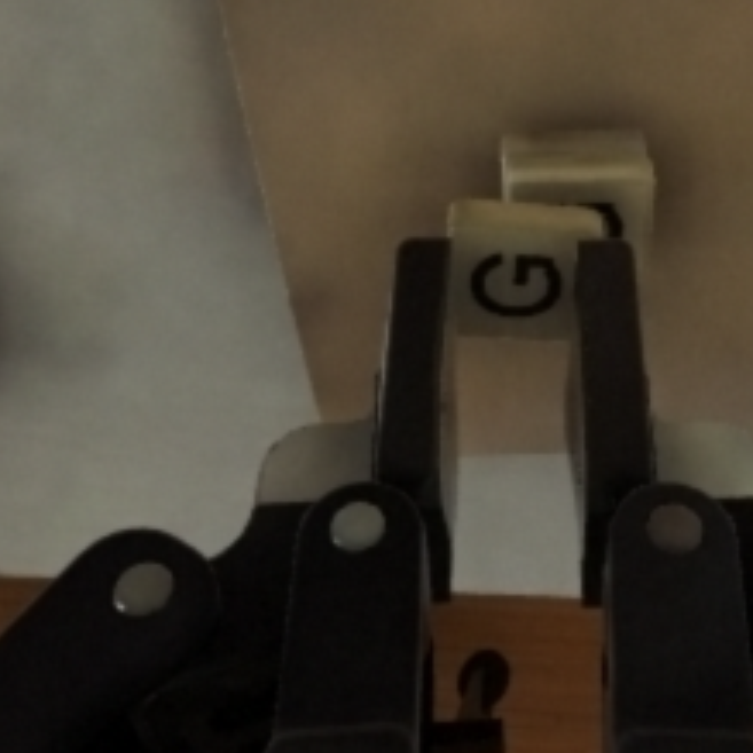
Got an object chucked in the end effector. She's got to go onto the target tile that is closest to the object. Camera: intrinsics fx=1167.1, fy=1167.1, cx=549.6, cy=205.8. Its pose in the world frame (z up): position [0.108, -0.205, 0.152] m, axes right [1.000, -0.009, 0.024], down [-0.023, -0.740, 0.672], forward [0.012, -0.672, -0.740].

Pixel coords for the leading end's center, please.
[519, 261]
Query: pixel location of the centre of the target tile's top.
[581, 234]
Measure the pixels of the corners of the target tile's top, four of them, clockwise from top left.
[506, 181], [656, 178], [649, 282], [511, 286]
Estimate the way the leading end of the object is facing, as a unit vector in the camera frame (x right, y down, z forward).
[-0.02, -0.58, 0.81]
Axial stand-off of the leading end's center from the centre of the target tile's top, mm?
6 mm
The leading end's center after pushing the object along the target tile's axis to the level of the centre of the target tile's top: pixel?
[519, 232]
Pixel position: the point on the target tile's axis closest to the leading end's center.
[582, 264]
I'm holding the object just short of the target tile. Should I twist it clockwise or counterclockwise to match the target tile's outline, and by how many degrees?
Counterclockwise, 7 degrees.
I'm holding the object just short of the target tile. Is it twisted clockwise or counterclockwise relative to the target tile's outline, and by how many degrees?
Clockwise, 7 degrees.
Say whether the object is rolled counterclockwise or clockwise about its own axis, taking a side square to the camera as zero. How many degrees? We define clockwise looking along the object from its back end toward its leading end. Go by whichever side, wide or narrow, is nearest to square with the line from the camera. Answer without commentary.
clockwise, 6°
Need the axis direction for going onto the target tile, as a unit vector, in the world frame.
[0.00, 0.00, -1.00]
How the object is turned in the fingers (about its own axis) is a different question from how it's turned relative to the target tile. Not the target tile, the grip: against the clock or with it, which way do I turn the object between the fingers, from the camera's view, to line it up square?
against
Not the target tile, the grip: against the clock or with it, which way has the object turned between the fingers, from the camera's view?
with
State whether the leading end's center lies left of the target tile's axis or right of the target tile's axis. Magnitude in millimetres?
left, 8 mm
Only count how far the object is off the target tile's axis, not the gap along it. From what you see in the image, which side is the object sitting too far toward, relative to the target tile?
The left
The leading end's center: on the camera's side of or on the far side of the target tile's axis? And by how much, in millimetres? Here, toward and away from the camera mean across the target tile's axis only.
camera's side, 1 mm
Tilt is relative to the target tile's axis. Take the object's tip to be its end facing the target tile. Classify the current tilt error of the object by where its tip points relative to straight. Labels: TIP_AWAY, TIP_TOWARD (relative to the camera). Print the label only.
TIP_AWAY
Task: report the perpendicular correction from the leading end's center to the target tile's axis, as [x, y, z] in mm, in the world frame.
[8.2, -0.7, 0.0]
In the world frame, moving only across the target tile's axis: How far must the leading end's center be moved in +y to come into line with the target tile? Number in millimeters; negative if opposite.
-1
